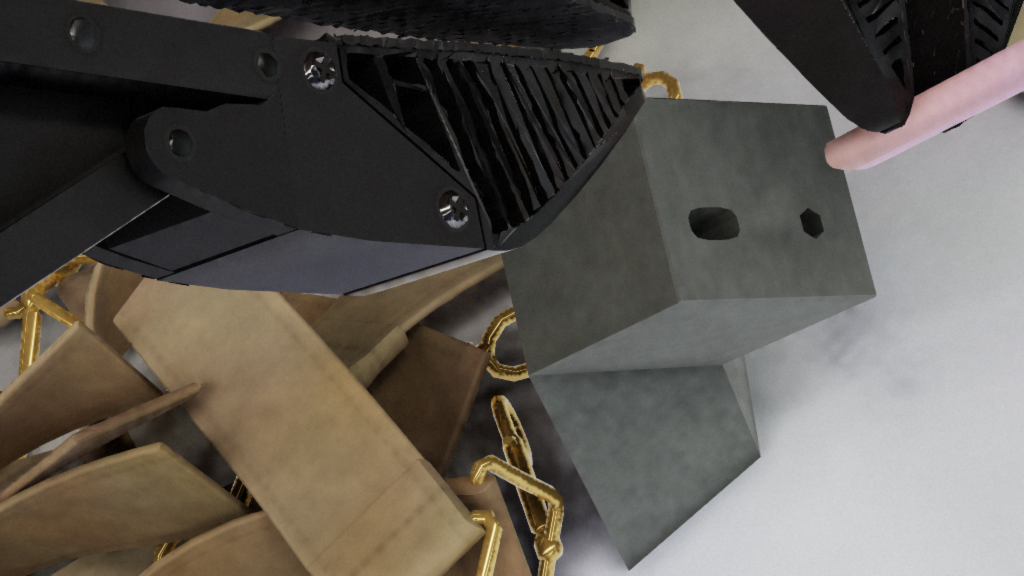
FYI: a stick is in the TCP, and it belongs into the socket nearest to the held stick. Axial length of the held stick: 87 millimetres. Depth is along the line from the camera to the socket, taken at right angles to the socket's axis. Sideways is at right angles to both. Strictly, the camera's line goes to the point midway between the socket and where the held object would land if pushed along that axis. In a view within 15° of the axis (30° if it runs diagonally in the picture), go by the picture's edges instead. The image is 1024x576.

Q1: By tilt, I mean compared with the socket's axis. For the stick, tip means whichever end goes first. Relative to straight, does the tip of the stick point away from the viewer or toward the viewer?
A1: away
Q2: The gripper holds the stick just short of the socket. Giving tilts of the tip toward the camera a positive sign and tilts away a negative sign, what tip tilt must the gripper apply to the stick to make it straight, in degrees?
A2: +5°
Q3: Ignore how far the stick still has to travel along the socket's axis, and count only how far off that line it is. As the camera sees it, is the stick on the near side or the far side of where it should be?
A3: the far side
